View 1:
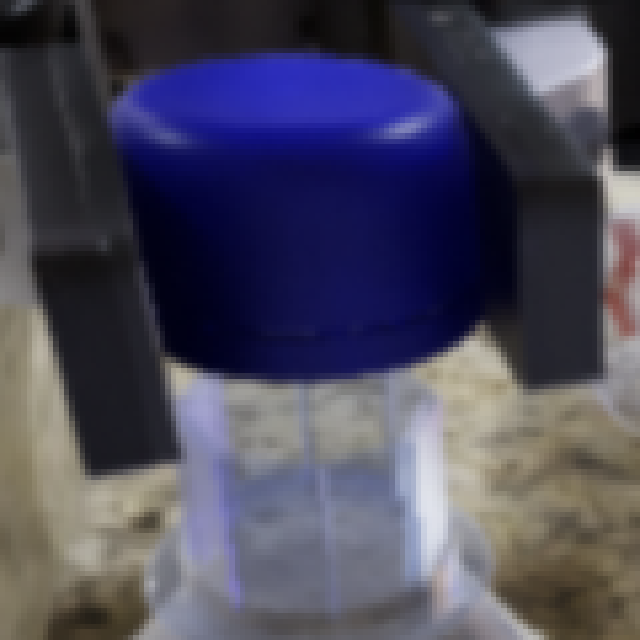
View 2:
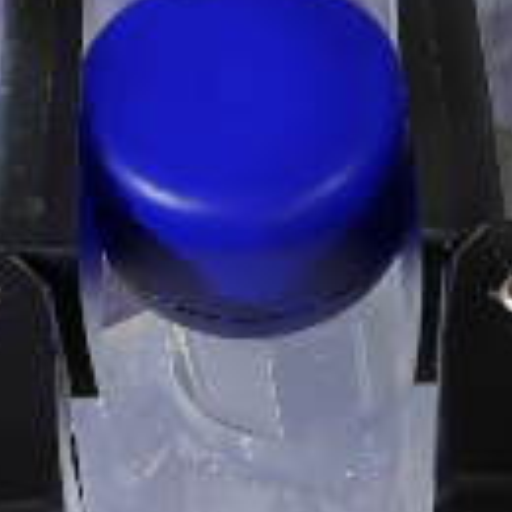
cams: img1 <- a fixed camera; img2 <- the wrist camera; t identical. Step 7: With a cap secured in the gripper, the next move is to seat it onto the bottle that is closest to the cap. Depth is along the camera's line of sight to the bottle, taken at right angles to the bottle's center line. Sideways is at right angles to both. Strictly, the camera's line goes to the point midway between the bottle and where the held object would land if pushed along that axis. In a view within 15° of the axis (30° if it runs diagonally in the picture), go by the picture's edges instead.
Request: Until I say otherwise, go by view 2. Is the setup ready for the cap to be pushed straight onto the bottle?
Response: Not yet. Tilt the cap's back end 6 degrees farther from the camera, pivoting on its leading end. Move the cap 2 mm right. Then push it straight on.
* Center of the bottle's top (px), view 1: [307, 403]
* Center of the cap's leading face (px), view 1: [318, 317]
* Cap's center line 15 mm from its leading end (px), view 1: [296, 154]
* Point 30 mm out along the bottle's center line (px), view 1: [274, 91]
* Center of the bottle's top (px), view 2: [279, 254]
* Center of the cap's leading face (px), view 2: [253, 202]
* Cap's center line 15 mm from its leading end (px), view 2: [240, 116]
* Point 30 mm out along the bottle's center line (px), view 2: [250, 57]
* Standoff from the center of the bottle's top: 9 mm
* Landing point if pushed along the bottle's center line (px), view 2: [261, 255]
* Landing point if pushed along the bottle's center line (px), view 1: [326, 401]
